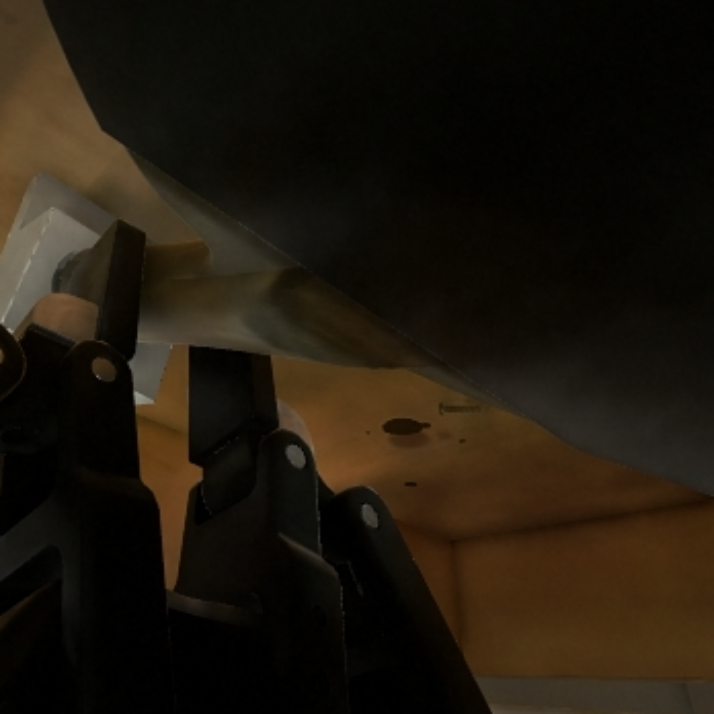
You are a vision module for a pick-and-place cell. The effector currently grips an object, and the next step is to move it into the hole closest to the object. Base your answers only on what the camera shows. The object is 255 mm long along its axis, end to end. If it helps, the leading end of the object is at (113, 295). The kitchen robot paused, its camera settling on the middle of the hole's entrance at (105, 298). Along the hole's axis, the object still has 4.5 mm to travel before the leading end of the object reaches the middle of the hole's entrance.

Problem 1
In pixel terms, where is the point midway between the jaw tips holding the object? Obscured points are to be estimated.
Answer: (171, 284)
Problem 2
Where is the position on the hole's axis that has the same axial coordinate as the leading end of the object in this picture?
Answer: (113, 295)
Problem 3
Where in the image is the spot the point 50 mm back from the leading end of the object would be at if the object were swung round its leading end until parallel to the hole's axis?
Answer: (230, 251)
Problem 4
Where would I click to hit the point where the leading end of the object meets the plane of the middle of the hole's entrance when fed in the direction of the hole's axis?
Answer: (105, 298)
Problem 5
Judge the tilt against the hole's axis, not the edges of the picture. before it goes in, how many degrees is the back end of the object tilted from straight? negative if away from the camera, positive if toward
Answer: +11°
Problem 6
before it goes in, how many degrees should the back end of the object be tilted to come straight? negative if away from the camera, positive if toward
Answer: -11°
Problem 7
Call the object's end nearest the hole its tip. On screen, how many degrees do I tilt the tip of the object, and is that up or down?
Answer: 8°, down
